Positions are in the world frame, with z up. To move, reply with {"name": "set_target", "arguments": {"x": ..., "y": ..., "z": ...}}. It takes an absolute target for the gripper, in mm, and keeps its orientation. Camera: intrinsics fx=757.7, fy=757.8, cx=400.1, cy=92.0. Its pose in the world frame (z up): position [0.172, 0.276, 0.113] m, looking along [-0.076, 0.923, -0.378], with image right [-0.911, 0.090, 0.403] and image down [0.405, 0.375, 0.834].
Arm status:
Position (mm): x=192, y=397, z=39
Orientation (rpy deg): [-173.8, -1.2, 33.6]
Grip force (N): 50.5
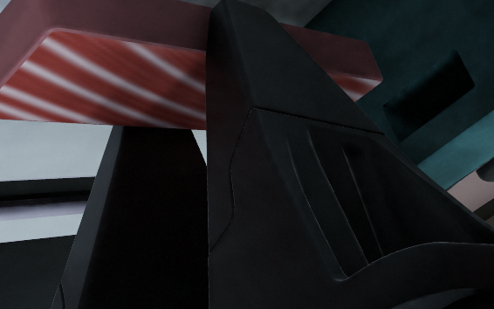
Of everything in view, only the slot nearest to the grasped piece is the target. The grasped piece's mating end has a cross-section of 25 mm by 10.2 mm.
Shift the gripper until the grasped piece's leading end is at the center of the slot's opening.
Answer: {"name": "set_target", "arguments": {"x": 173, "y": 411, "z": 43}}
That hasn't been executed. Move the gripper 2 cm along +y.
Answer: {"name": "set_target", "arguments": {"x": 192, "y": 417, "z": 39}}
